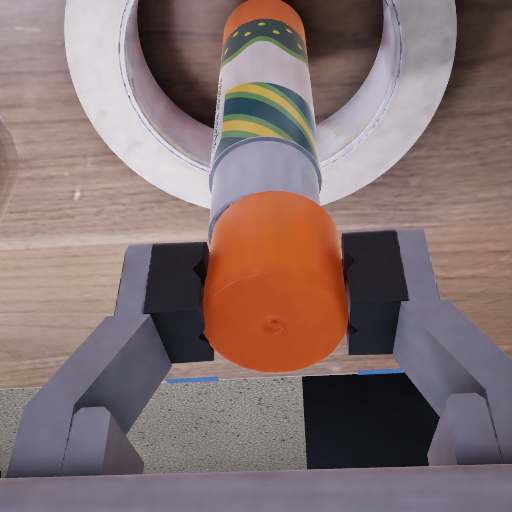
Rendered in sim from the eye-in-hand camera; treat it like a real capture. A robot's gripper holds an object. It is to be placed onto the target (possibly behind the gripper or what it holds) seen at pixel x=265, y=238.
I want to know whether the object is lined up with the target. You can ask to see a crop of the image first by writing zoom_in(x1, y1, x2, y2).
zoom_in(170, 150, 390, 370)
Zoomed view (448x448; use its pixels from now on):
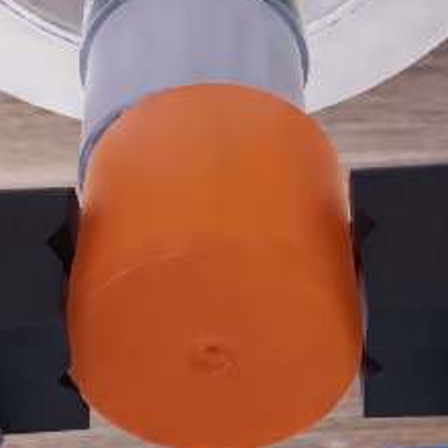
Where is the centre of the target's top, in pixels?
(195, 180)
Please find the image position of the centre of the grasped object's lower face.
(213, 193)
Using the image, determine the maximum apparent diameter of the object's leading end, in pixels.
259
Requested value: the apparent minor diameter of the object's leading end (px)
209
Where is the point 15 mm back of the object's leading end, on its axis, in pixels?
(212, 288)
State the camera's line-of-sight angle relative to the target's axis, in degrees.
43
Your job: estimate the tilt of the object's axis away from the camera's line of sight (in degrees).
36
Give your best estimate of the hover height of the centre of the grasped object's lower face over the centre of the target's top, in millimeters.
2.1
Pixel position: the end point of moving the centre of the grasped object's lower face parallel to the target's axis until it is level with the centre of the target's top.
(213, 180)
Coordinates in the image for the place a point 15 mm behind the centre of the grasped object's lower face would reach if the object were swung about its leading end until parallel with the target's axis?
(216, 302)
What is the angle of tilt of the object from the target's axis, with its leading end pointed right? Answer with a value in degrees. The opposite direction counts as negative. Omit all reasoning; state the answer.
1
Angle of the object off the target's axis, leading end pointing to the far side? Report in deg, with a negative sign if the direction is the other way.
7
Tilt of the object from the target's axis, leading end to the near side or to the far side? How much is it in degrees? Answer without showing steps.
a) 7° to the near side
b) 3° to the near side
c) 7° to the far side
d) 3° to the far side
c
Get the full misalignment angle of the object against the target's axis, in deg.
7
